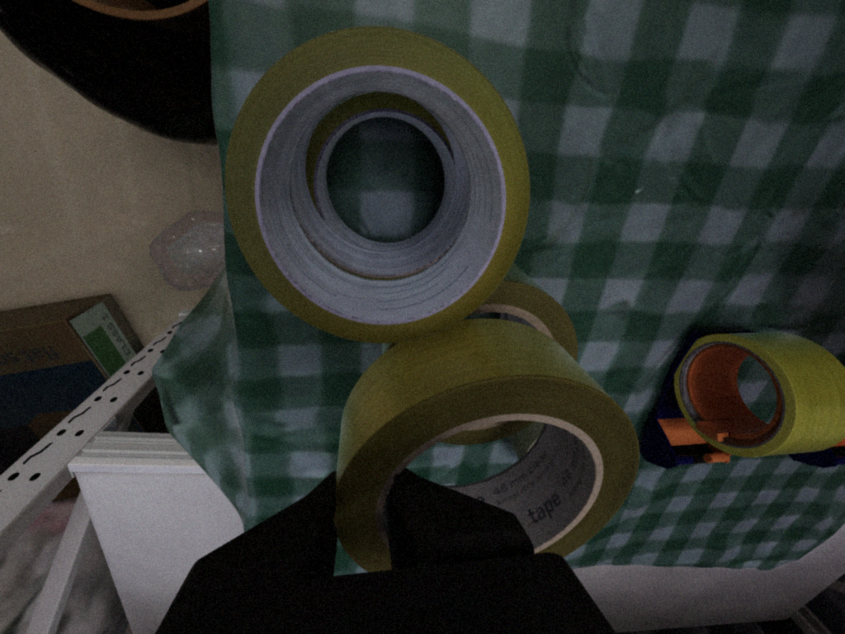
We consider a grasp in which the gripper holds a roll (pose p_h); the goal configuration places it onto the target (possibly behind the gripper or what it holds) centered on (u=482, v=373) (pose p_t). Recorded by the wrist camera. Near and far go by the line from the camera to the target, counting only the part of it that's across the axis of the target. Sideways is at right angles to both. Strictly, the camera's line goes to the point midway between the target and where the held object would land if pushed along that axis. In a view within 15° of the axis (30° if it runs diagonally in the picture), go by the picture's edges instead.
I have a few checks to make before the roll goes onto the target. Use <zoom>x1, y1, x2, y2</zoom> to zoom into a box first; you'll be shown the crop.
<zoom>280, 150, 760, 630</zoom>
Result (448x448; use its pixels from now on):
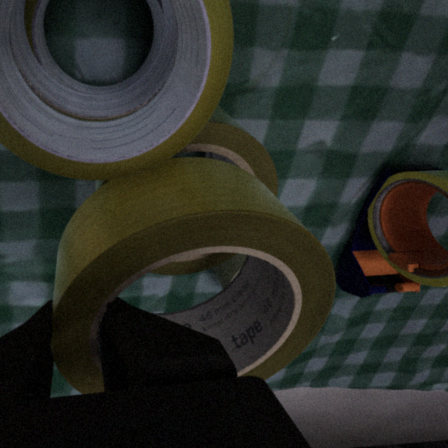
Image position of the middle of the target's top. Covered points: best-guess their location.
(189, 208)
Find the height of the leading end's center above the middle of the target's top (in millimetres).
33.1
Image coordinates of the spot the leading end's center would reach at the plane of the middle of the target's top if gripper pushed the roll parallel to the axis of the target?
(160, 217)
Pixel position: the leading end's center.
(173, 258)
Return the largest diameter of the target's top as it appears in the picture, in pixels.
187
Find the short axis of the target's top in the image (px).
147
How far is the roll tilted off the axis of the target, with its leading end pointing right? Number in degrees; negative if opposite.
-1
